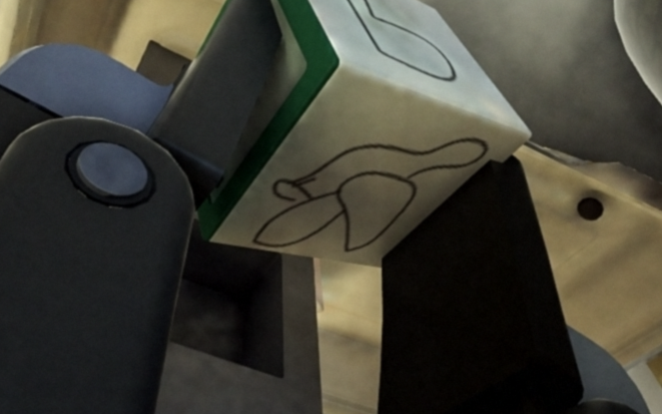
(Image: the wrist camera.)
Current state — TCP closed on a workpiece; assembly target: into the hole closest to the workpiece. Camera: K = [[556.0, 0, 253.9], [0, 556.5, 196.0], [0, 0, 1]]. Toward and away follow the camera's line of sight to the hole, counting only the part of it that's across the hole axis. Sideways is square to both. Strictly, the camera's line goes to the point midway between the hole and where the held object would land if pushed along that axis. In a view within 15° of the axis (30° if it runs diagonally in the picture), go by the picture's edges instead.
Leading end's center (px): (277, 182)
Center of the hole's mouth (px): (205, 280)
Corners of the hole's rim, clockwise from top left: (137, 195), (283, 254), (283, 379), (98, 317)
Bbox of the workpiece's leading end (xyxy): [173, 97, 384, 270]
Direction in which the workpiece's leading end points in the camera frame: [-0.48, 0.64, 0.60]
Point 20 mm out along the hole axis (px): (255, 207)
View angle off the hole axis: 45°
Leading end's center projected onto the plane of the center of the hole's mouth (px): (209, 281)
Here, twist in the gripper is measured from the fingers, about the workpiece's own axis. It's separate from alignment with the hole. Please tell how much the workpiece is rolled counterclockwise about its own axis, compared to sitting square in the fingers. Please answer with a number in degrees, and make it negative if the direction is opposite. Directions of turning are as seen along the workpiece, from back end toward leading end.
26
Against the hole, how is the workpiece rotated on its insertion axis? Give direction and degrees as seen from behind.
Anticlockwise 18°
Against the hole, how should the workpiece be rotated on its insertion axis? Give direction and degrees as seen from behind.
Clockwise 18°
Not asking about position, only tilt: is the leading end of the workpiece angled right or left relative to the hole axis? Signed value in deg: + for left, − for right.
2
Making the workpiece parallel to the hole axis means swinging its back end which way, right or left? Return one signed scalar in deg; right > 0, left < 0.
-2
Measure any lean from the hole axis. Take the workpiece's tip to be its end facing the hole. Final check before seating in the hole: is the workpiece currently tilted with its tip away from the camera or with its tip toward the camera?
It is tilted with its tip 2° away from the camera.
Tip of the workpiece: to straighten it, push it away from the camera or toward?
Toward
